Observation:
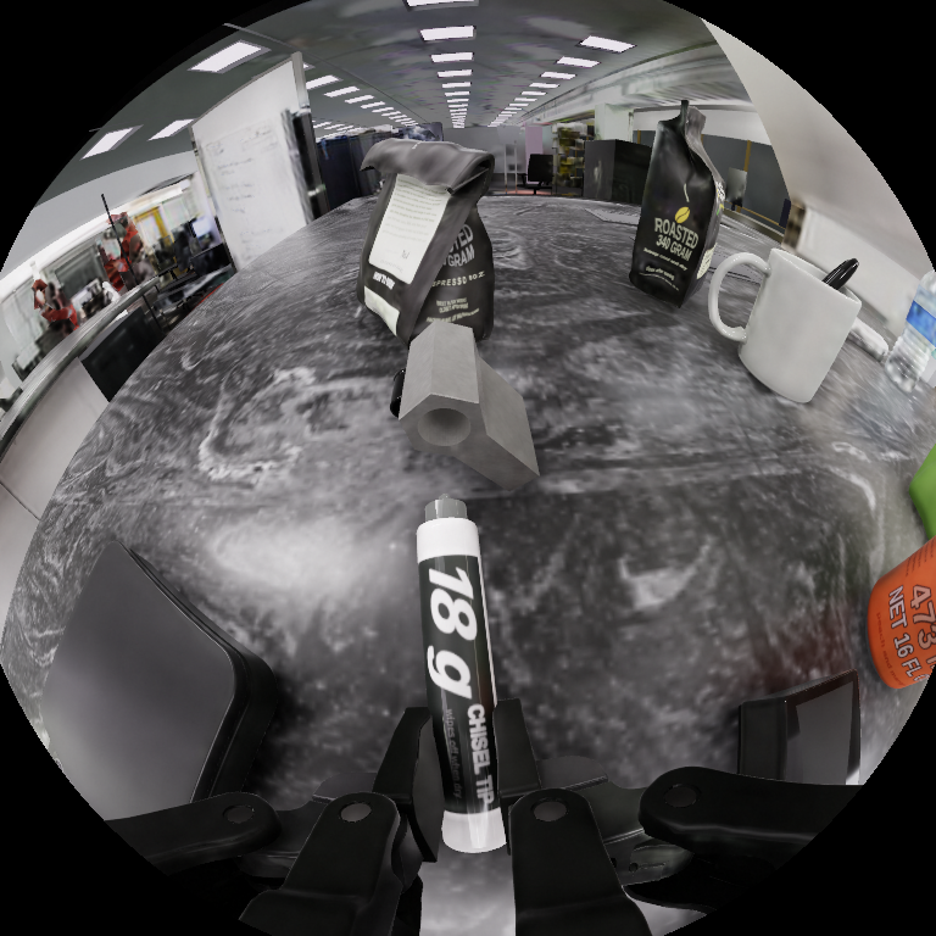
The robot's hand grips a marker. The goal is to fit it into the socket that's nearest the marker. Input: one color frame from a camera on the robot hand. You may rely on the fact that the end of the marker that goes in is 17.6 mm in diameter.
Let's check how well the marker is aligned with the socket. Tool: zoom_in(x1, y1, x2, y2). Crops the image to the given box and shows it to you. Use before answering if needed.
zoom_in(210, 350, 640, 780)
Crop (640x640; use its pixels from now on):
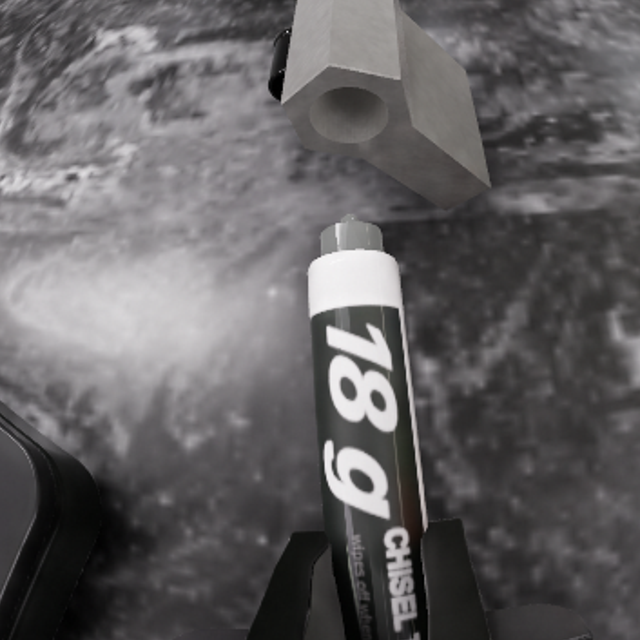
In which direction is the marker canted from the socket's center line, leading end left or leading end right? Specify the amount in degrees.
Left, 4°
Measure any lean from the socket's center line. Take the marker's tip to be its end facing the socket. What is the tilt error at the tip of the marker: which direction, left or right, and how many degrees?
Left, 4°
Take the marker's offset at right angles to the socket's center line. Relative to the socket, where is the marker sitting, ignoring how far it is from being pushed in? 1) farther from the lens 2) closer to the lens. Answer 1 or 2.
1
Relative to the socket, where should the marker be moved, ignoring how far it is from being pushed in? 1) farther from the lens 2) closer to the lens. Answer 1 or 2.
2
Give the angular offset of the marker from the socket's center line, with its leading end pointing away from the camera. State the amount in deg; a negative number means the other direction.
-8
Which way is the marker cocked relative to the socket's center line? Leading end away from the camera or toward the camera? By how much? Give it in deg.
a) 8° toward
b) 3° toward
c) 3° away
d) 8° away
a
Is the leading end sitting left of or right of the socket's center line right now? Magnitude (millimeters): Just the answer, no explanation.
Right, 0.2 mm
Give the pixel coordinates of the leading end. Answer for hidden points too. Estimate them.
(349, 215)
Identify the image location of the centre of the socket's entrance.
(349, 116)
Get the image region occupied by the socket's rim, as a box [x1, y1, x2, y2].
[309, 86, 388, 143]
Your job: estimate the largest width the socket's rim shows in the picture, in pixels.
79 px
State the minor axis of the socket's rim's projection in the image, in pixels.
56 px
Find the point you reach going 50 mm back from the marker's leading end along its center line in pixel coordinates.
(370, 468)
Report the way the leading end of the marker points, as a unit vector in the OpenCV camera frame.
[-0.10, -0.86, 0.51]
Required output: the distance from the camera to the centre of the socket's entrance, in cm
12.2 cm
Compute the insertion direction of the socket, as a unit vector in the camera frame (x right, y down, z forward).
[-0.04, -0.78, 0.62]
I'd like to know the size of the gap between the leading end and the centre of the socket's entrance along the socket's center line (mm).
26.6 mm
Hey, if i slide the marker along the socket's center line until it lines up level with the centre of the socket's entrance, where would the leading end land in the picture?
(350, 121)
